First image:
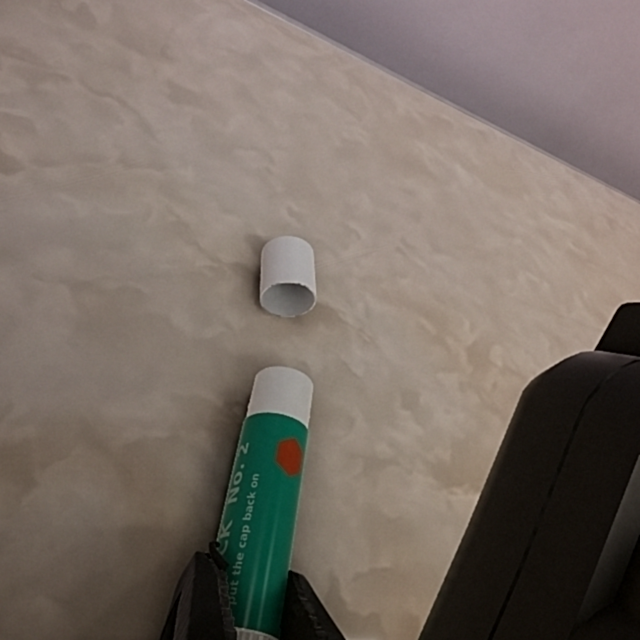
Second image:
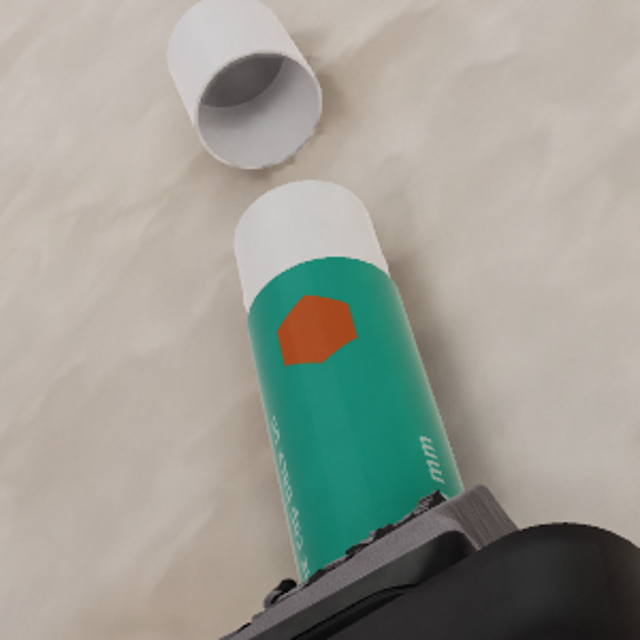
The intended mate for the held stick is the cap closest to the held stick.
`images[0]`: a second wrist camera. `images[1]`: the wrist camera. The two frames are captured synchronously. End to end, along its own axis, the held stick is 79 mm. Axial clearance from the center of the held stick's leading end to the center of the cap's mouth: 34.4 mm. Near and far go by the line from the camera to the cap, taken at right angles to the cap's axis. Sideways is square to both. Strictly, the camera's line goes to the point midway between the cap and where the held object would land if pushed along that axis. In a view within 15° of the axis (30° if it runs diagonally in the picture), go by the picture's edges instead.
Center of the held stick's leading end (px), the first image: x=284, y=382
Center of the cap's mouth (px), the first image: x=288, y=299
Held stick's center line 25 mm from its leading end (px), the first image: x=270, y=458
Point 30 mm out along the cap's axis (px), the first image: x=289, y=374
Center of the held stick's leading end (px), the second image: x=302, y=234
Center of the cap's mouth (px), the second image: x=258, y=110
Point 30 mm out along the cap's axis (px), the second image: x=314, y=212
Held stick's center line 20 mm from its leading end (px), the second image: x=330, y=340
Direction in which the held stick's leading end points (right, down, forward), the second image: [-0.15, -0.66, 0.74]
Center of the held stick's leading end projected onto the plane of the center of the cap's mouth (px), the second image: x=239, y=114
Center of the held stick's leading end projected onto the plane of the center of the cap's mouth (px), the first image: x=283, y=295
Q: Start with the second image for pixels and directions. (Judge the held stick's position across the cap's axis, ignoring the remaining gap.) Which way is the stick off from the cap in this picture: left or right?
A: left
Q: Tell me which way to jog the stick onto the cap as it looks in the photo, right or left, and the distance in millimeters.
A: Right, 3 millimeters
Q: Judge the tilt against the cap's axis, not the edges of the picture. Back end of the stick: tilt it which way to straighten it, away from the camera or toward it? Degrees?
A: Toward the camera, 4.6°
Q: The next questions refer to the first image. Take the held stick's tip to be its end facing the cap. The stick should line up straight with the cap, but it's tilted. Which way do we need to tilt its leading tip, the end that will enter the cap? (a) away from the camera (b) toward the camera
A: b
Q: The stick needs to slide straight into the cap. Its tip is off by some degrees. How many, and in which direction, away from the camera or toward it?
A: 1.8 degrees, away from the camera.
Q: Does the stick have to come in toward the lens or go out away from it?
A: out
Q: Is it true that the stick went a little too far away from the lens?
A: No
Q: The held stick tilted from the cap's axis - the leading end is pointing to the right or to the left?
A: Right
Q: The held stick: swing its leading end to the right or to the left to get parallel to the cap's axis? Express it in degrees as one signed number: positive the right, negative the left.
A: -9.2
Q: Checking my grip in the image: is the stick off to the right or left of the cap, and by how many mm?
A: Left, 2 mm
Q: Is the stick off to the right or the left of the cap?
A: It's off to the left.
